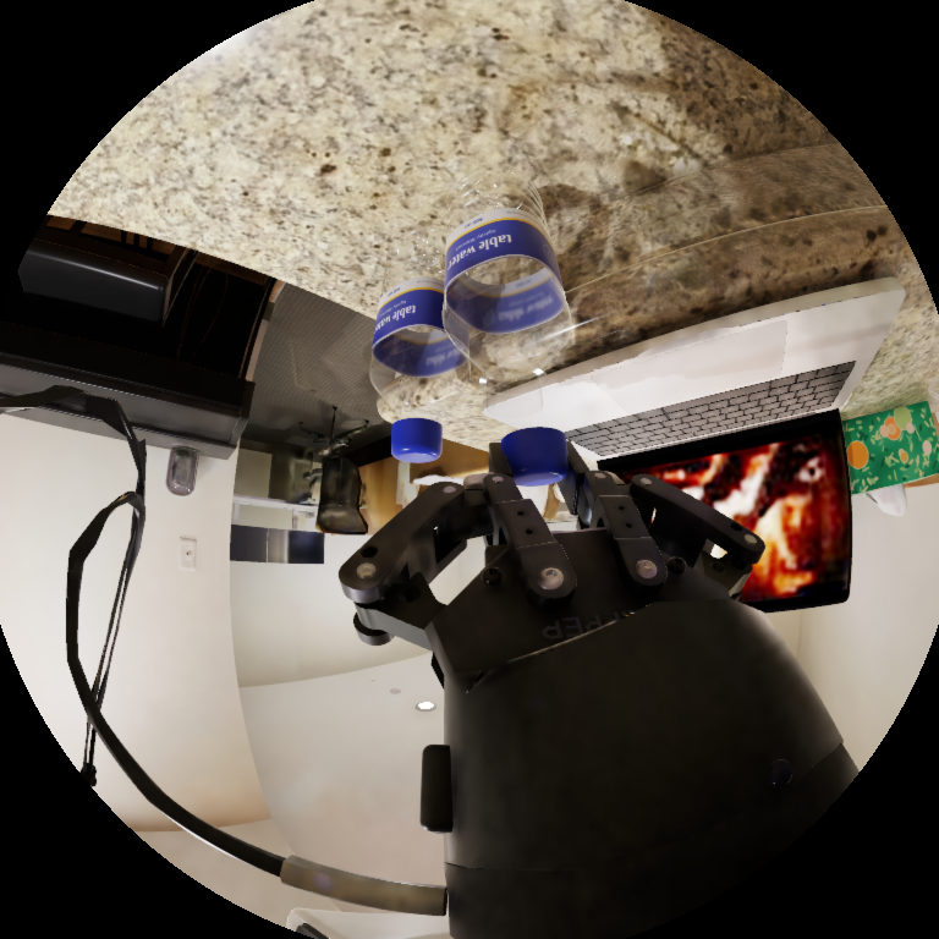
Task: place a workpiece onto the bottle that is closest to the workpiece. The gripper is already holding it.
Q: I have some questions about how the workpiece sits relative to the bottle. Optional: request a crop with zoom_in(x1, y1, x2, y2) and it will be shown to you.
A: zoom_in(440, 370, 590, 520)
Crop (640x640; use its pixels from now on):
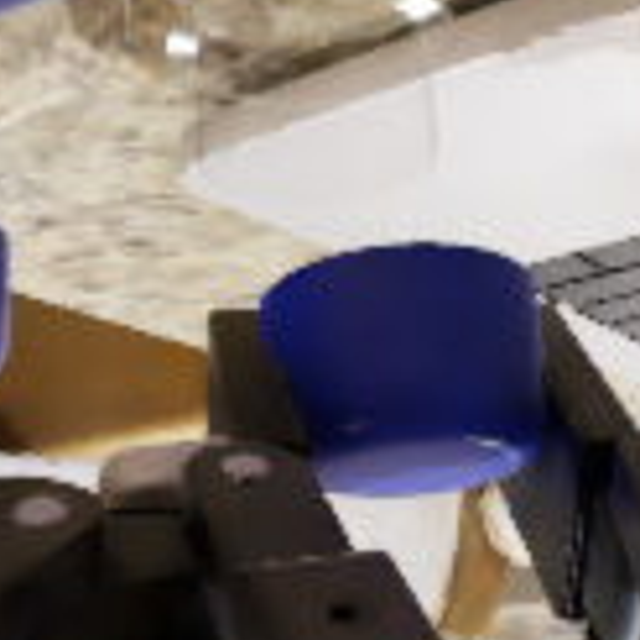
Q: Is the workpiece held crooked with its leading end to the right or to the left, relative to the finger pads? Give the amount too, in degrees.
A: 0°
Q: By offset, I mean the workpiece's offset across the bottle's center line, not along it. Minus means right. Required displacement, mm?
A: 7 mm
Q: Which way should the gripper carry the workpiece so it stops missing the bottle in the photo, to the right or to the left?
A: It should carry it to the left.
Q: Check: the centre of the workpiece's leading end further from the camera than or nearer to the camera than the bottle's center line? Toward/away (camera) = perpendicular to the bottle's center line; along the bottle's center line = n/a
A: Further
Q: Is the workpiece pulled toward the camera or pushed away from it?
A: pushed
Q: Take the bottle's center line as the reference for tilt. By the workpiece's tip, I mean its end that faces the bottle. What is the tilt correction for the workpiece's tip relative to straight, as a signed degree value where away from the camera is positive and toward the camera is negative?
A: -4°
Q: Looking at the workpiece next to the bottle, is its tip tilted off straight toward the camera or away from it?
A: Its tip is tilted off away from the camera.
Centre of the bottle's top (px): x=319, y=162
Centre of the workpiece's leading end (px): x=397, y=297
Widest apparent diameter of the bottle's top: 236 px
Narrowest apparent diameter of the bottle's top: 92 px
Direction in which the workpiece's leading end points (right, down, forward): [-0.02, -0.95, 0.30]
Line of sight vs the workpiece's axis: 68°
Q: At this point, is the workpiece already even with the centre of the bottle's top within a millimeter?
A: No
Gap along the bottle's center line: 11 mm
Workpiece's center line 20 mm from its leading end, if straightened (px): x=408, y=474
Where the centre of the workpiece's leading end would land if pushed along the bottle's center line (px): x=390, y=203
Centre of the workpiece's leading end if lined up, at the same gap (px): x=325, y=262
